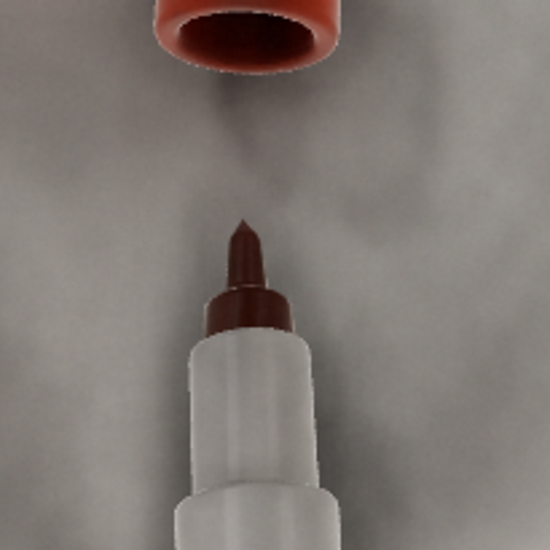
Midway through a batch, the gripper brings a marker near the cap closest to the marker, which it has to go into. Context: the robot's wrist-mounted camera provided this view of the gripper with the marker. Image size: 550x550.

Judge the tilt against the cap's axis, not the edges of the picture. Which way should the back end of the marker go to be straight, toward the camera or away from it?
Away from the camera, by 13°.
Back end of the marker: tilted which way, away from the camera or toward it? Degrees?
Toward the camera, 13°
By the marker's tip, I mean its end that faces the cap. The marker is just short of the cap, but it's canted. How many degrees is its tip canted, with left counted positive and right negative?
+5°
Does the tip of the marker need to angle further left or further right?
Further right
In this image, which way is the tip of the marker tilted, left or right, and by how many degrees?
Left, 5 degrees
